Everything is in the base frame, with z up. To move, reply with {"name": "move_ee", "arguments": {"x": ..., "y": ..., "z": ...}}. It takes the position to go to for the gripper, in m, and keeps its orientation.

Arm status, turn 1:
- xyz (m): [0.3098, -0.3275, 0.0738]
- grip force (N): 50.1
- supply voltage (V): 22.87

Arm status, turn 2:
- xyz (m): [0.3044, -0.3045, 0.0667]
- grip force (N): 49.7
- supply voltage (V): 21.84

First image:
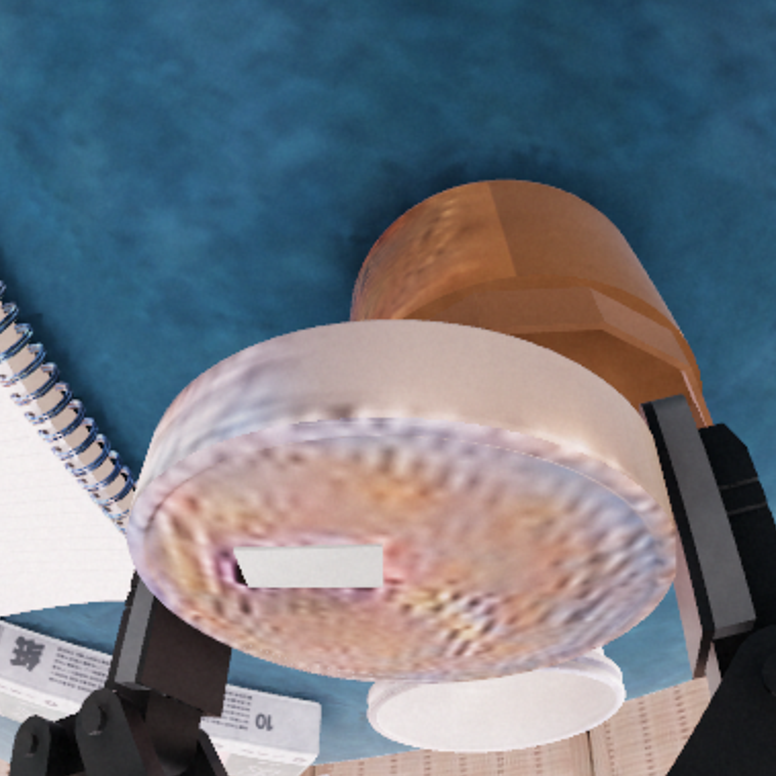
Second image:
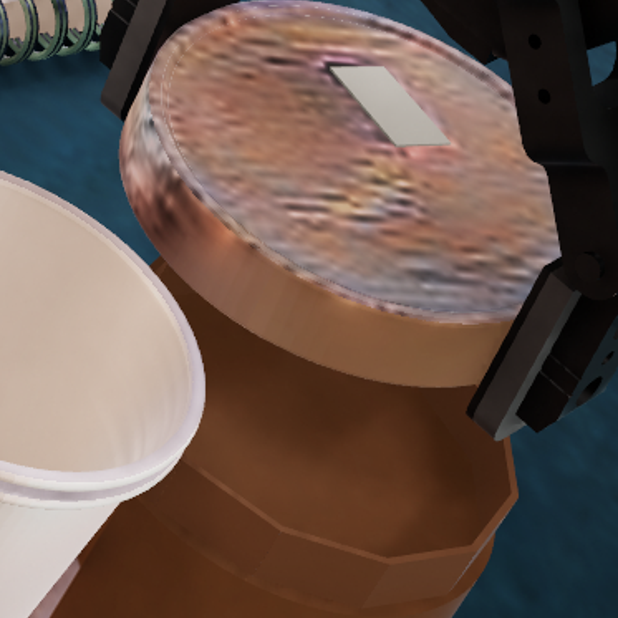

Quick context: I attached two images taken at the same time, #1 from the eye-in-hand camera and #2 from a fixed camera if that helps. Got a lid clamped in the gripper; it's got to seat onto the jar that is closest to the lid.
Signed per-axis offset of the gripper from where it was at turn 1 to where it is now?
[-0.0054, 0.0230, -0.0071]
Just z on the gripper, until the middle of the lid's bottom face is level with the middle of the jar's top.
{"name": "move_ee", "arguments": {"x": 0.3044, "y": -0.3045, "z": 0.0491}}
